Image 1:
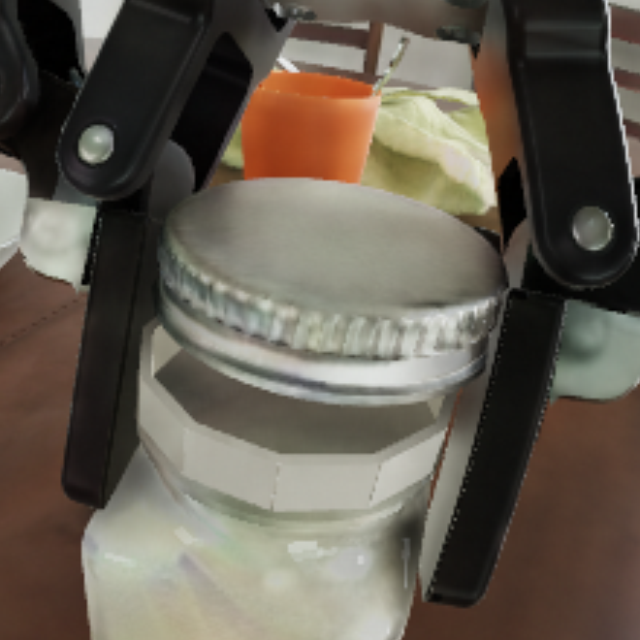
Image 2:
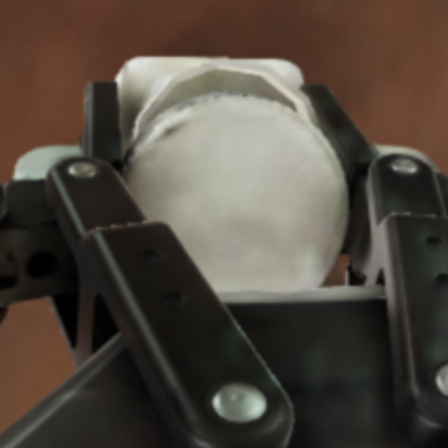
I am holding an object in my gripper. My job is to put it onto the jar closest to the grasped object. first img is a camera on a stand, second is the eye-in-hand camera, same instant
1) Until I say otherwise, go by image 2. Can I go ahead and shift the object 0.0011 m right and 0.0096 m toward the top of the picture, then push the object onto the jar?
Yes. It's already straight, so go ahead.

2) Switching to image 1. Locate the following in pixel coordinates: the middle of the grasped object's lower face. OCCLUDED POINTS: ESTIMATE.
(326, 303)

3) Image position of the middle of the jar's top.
(301, 354)

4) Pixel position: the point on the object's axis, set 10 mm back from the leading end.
(338, 230)

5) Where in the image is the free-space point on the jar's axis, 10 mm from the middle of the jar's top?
(312, 277)

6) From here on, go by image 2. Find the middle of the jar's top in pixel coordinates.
(231, 158)

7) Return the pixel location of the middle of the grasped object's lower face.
(227, 208)

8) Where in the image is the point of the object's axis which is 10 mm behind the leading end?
(237, 215)

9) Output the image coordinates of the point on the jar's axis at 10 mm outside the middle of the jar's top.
(241, 160)

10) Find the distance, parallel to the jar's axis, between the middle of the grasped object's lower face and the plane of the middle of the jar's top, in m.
0.0021 m

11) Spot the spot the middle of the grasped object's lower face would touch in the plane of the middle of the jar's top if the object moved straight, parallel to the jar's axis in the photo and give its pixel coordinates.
(225, 207)

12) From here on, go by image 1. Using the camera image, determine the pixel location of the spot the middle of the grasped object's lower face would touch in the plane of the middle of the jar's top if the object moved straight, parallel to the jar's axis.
(324, 317)

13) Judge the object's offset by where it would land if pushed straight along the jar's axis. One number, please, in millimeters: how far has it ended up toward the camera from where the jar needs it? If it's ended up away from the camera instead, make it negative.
-9.4 mm
